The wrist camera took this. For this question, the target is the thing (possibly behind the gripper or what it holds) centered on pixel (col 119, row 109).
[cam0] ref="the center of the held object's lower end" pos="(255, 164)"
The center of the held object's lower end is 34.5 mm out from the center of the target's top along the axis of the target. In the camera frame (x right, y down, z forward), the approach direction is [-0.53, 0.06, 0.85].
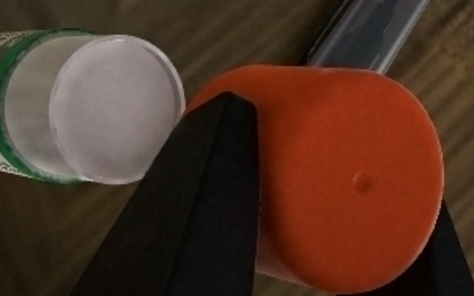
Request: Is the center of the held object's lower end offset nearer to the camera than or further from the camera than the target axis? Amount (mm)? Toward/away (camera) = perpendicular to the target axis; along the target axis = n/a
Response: Further, 4 mm
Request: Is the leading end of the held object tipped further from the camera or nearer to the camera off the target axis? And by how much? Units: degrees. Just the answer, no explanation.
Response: 0°
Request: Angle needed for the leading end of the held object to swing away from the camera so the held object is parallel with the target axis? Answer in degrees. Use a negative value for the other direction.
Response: 0
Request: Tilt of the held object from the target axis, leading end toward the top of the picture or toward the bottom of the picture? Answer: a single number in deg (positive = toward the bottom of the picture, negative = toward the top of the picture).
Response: -1
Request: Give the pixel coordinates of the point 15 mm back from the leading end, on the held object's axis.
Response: (321, 175)
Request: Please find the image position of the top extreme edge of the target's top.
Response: (128, 34)
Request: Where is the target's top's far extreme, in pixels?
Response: (185, 117)
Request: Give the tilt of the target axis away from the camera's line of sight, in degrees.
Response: 25°
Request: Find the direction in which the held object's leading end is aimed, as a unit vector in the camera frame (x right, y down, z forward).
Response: [-0.53, 0.05, 0.85]
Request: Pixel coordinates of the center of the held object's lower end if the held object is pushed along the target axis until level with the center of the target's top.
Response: (139, 148)
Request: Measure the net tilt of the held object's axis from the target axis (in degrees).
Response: 1°
